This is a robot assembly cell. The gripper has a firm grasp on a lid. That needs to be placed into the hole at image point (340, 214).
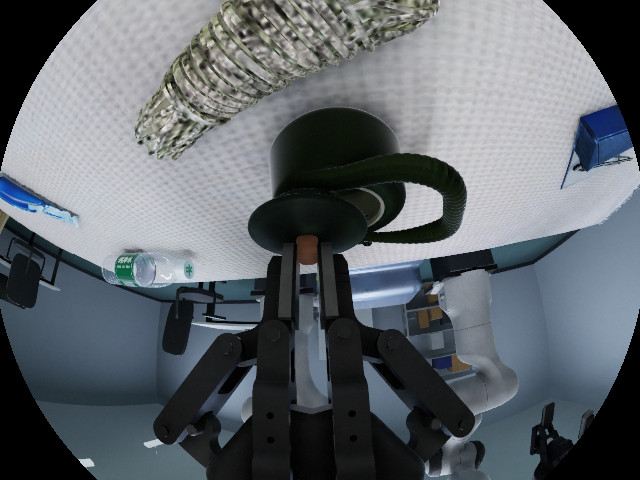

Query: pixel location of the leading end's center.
(307,213)

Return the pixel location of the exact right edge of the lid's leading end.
(346,211)

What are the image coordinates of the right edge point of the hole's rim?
(381,212)

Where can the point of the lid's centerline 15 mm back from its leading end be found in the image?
(307,237)

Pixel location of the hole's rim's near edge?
(342,188)

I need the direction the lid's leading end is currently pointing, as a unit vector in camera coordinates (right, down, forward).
[-0.03, -0.89, 0.46]

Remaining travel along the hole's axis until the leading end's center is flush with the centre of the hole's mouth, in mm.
11.0 mm

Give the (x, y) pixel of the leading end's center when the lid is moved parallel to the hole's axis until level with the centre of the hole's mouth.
(307,196)

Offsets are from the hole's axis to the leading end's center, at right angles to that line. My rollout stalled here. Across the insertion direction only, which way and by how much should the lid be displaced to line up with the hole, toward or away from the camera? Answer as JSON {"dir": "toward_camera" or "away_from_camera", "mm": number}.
{"dir": "away_from_camera", "mm": 20.0}

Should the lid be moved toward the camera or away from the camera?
away from the camera

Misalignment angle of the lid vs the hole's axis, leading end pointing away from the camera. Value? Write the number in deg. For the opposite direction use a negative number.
1
